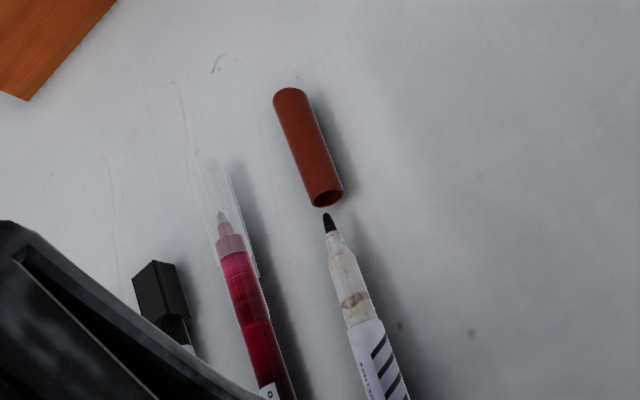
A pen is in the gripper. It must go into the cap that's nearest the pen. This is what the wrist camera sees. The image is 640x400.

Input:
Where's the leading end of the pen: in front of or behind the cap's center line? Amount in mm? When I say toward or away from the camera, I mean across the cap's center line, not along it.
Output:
1.8 mm in front
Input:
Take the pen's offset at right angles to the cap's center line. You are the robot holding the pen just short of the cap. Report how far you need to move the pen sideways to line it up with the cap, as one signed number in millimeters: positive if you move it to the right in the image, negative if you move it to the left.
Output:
+2.5 mm
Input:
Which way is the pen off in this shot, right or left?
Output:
It's off to the left.
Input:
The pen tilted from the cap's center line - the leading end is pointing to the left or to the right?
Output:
Right
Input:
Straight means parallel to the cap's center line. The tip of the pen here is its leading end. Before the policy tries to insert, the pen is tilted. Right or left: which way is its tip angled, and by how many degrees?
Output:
Right, 2 degrees
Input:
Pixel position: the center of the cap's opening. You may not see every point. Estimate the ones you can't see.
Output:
(328,198)
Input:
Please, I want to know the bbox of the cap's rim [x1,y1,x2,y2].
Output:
[314, 190, 341, 206]
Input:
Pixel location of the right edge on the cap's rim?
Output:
(341,193)
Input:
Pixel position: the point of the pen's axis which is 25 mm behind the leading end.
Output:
(350,288)
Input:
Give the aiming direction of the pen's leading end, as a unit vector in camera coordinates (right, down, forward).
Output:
[-0.29, -0.84, 0.46]
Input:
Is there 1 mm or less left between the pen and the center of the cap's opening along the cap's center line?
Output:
No
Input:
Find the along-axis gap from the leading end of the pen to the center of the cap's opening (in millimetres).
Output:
5.3
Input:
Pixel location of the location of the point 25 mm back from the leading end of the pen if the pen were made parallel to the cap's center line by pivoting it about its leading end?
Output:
(353,287)
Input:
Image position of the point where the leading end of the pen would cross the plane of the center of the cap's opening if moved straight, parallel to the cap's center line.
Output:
(319,199)
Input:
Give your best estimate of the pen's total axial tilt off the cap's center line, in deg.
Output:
2
